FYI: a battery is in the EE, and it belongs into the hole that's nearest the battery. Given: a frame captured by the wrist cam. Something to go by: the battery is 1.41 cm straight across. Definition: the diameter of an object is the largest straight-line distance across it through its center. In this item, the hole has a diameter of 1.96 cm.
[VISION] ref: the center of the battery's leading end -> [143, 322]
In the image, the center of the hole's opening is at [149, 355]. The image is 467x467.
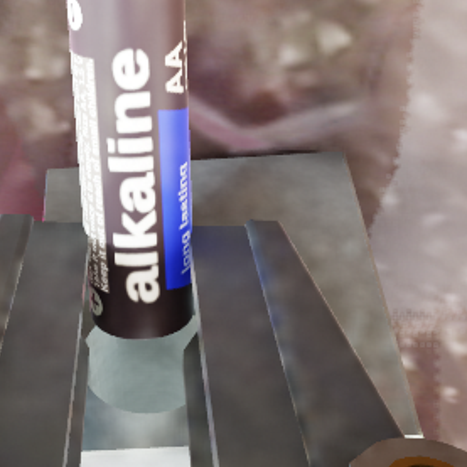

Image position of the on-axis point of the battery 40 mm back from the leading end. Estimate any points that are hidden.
[127, 36]
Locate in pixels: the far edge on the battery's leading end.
[140, 297]
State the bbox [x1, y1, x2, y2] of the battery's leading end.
[93, 297, 192, 349]
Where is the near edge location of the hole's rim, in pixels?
[154, 413]
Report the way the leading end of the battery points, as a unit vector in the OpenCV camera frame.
[0.05, 0.93, 0.36]
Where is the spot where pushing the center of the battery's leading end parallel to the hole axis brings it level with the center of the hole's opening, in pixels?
[147, 364]
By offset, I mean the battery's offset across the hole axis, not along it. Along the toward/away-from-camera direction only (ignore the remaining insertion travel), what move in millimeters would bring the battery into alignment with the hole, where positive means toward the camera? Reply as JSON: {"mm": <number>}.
{"mm": -1.6}
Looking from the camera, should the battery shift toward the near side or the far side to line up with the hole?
Far side
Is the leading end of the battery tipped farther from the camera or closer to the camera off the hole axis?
Closer
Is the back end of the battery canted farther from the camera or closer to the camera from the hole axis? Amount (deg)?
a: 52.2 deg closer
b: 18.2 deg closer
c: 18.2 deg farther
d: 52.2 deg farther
c
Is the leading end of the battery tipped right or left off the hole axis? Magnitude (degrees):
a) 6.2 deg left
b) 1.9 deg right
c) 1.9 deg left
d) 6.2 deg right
c
